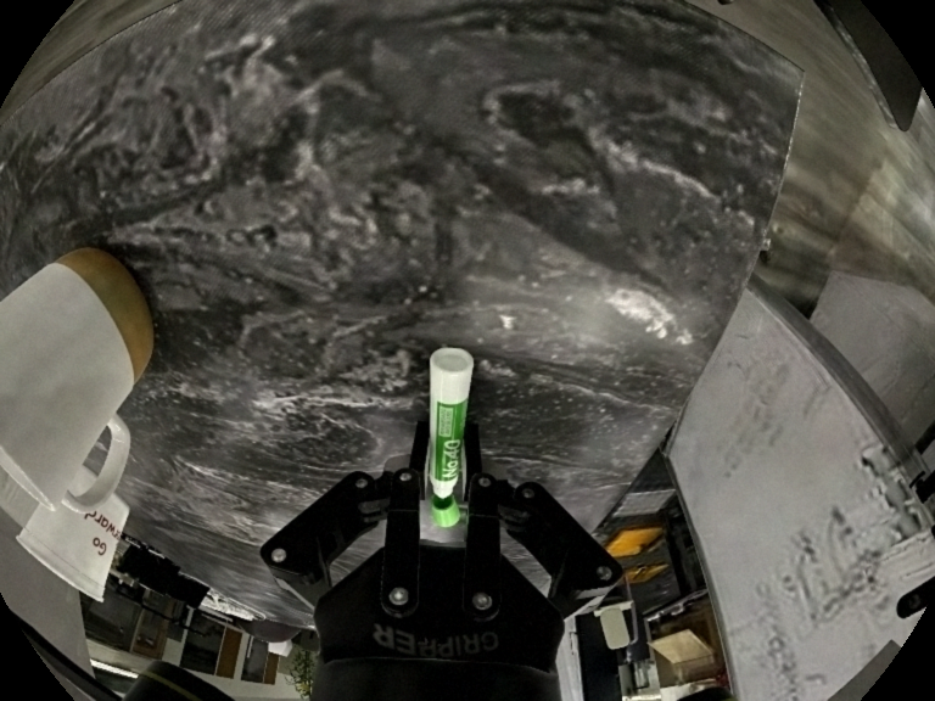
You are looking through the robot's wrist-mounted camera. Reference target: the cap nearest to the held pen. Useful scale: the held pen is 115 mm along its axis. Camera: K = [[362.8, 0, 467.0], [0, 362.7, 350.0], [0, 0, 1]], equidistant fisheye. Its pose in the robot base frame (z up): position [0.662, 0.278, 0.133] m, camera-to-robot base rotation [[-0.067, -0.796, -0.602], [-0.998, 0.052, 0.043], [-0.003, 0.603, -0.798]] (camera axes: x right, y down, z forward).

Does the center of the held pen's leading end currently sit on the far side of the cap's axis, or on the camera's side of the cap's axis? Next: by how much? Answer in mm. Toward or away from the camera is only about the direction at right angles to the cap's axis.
1 mm to the far side
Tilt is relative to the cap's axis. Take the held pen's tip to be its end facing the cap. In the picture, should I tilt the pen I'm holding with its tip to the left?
No
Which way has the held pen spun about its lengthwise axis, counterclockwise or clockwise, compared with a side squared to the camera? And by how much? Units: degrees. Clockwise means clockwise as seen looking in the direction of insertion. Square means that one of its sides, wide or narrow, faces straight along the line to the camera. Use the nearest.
Can't tell exactly from this view: probably between 12° clockwise and 19° counterclockwise. A closer look or another angle would help.
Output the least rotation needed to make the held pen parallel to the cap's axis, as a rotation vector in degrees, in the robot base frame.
[0, 0, 9]
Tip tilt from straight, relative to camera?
2° away from the camera.
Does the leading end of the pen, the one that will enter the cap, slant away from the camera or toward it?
away
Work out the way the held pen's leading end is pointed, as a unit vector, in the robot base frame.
[-0.99, 0.15, 0.00]
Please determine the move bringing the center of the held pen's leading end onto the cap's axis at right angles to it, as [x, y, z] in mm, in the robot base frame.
[0.0, -0.1, 0.5]
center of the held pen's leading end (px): (442, 499)
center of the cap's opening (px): (442, 500)
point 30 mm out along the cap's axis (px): (436, 475)
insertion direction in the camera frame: [0.07, 0.80, 0.60]
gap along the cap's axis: 0 mm
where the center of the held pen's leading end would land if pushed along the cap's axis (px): (442, 499)
